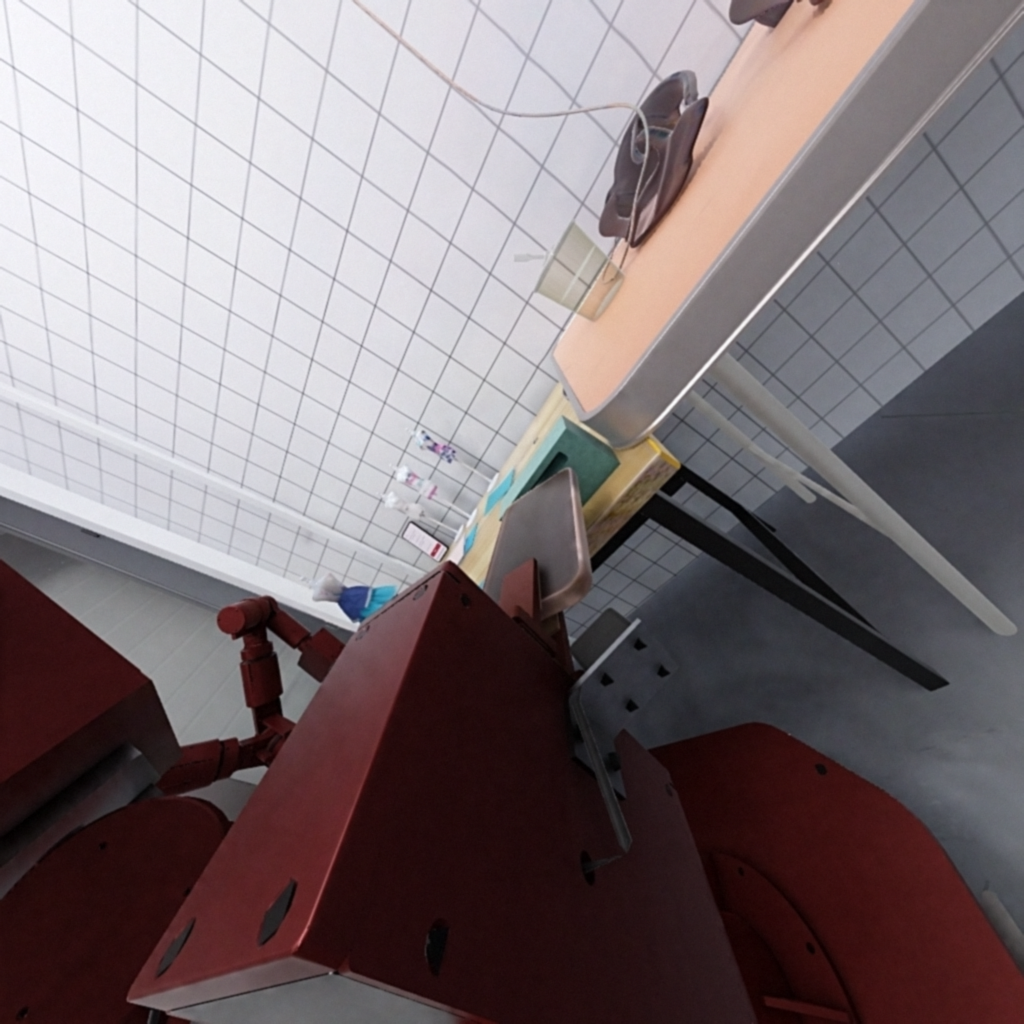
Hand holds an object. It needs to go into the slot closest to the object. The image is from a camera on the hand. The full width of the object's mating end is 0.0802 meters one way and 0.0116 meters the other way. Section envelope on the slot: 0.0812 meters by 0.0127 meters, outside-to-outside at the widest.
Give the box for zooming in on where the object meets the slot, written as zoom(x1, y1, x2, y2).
zoom(430, 380, 650, 600)
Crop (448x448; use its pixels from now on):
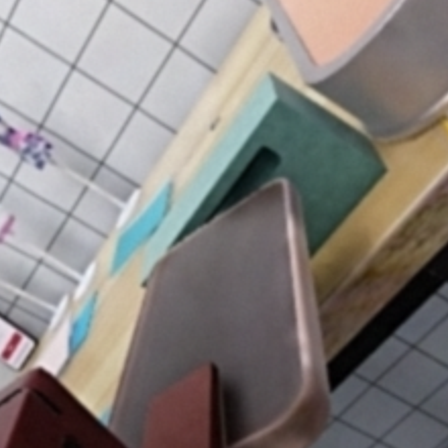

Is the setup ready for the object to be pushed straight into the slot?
No. Tilt the object's rear end 4.0 degrees right and 3.6 degrees farther from the camera, pivoting on its leading end. Roll it 18.8 degrees counterclockwise, as seen from its rear end. Shift the object 1.2 mm right and 3.2 mm farther from the camera. Then push it straight in.

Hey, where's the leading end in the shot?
(223, 225)

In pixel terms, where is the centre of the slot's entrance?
(224, 215)

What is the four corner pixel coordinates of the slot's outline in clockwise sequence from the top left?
(262, 144), (284, 158), (191, 278), (171, 267)

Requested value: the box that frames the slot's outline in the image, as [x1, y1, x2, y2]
[171, 144, 284, 278]

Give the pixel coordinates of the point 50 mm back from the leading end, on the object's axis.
(217, 276)

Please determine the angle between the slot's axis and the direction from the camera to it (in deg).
27.4 degrees

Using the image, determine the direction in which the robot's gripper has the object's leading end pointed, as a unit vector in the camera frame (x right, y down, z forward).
[0.12, -0.48, 0.87]

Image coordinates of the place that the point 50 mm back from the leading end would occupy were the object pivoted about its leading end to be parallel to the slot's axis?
(226, 282)

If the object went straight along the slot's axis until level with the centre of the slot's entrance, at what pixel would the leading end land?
(222, 210)
